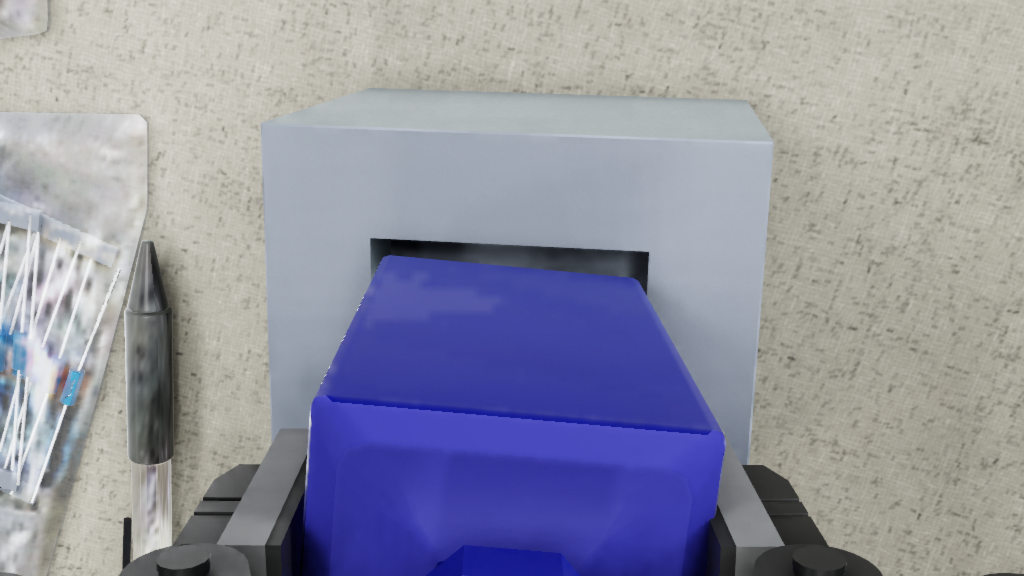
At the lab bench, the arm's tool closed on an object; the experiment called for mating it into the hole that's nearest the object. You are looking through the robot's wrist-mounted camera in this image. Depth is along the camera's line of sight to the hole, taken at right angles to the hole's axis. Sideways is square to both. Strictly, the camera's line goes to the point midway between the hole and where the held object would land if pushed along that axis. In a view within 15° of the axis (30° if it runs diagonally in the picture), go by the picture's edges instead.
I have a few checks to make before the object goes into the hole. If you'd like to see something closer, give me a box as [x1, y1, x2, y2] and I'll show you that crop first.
[330, 86, 820, 576]
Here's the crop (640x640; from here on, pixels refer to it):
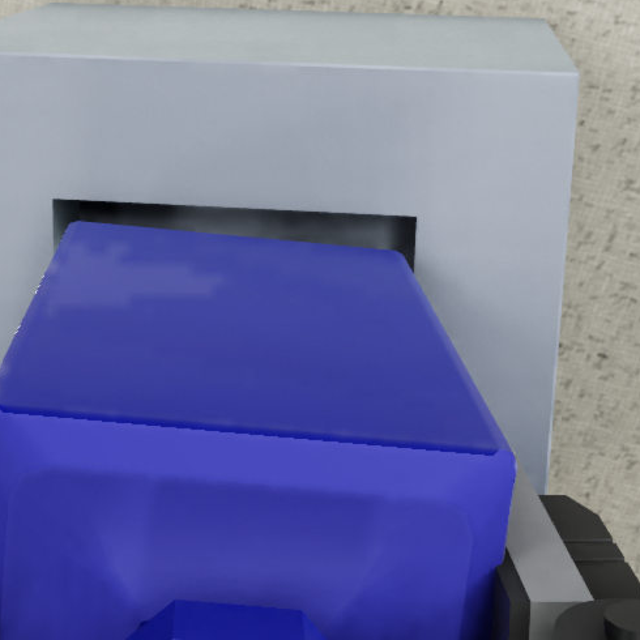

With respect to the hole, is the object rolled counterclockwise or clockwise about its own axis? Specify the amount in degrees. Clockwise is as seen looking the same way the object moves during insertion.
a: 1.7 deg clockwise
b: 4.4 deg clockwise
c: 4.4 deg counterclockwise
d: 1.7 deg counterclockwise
b
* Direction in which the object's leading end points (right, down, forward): [-0.01, -0.22, 0.98]
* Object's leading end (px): (220, 396)

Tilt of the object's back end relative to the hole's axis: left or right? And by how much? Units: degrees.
7.1 deg right

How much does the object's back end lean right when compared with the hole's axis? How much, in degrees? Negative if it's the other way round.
7.1
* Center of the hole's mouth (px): (228, 381)
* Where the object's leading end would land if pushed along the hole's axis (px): (227, 381)

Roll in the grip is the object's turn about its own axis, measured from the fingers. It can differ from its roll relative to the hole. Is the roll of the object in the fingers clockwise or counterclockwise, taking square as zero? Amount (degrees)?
5.5 deg clockwise

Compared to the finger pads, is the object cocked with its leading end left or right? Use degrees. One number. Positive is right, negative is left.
-0.6
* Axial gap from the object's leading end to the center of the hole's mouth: 6.3 mm
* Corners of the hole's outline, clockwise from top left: (51, 197), (418, 214), (400, 560), (55, 534)

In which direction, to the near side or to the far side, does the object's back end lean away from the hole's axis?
Near side

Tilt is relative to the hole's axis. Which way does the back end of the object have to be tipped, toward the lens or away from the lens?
Away from the lens
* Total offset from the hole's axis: 0.2 mm
